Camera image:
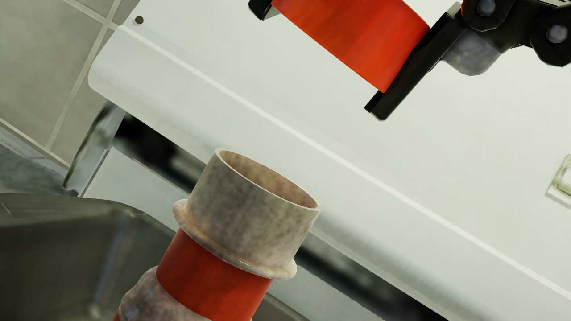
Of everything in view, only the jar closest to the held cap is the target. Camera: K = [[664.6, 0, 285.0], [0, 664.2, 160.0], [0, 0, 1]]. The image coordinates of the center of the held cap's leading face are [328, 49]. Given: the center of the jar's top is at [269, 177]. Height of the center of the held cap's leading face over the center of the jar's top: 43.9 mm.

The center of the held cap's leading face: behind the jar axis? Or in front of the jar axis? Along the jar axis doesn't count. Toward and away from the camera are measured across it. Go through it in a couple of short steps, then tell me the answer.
Leading end at [328, 49], jar at [269, 177]
Gap along the axis ≈ 43.9 mm
Pushed straight on, it lands at [258, 175]
Its miss has a component of 2.9 px toward the viewer
Scale that way ≈ 0.61 px/mm
Offset = 2.9 / 0.61 = 4.8 mm
Final answer: In front
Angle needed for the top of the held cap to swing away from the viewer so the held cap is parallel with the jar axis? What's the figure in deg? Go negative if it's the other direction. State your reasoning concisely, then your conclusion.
If it were straight, the held cap would be seen about 91° from end-on
It's seen about 89° from end-on
Its top leans 91 - 89 = 2° toward the viewer, so its leading end points away from the viewer
Final answer: +2
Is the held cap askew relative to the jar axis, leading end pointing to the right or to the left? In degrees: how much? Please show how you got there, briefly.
Leading end at [328, 49]
10 mm back along its center line: [349, 22]
If it were straight, that would be at [344, 19]
The difference has a component of 5.4 px to the right
At about 3.37 px/mm, that's 5.4 / 3.37 = 1.6 mm
Its top leans asin(1.6 / 10) = 9° that way, so its leading end points to the left
Final answer: 9 degrees left
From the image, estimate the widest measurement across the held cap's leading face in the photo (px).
146
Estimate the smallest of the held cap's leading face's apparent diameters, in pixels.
4
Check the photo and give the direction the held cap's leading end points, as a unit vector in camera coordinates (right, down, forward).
[-0.61, 0.77, 0.19]
